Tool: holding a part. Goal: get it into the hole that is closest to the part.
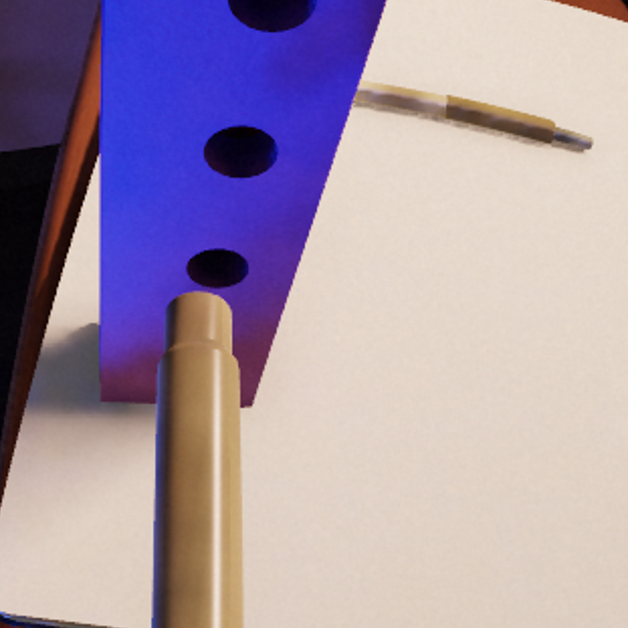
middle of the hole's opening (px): [240, 152]
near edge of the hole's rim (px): [240, 125]
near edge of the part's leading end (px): [196, 289]
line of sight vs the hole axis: 41°
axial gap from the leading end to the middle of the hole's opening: 33.4 mm
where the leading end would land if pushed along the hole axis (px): [196, 153]
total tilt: 0°
